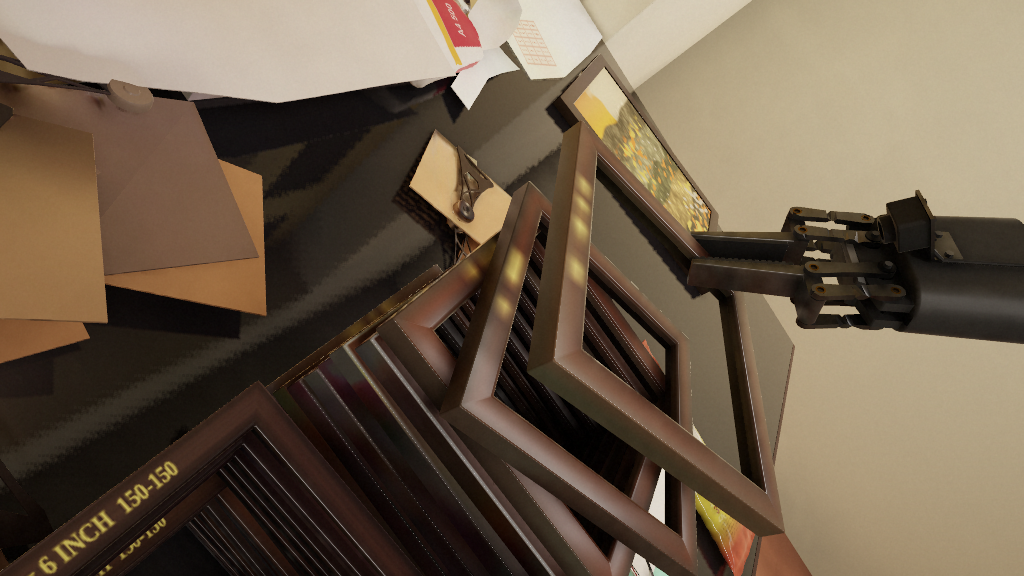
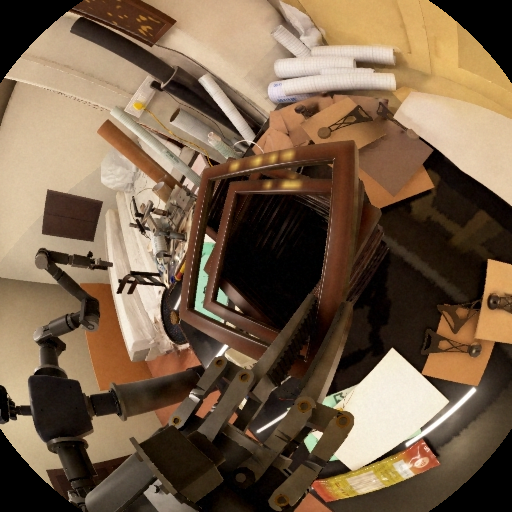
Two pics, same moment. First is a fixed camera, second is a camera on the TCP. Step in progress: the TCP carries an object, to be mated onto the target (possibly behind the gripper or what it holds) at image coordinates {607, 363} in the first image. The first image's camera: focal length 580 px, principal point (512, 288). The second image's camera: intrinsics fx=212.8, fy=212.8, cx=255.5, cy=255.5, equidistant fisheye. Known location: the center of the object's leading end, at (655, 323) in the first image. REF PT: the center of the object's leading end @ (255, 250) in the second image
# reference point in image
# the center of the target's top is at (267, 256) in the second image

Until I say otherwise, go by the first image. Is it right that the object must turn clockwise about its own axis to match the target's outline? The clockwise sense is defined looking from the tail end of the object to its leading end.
Yes

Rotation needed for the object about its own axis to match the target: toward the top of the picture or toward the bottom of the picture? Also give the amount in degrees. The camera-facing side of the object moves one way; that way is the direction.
4.3° up

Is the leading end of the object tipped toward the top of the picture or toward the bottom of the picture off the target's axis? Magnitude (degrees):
0.4° up
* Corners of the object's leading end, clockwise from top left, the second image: (212, 173), (358, 149), (326, 379), (188, 317)
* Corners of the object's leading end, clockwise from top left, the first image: (562, 132), (725, 297), (760, 538), (525, 372)
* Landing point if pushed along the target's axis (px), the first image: (605, 346)
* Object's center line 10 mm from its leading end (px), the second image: (248, 248)
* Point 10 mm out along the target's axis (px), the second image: (261, 255)
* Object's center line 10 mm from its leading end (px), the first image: (670, 317)
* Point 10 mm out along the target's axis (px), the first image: (621, 357)
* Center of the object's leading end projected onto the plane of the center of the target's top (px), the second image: (276, 255)

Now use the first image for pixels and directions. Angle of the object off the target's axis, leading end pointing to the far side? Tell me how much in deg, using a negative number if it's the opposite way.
-0.2
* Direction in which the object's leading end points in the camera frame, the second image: [0.61, 0.11, 0.79]

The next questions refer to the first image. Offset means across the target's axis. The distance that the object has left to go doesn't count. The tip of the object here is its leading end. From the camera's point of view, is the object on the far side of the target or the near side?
The far side

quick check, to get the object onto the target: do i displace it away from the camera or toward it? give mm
toward the camera, 6.1 mm
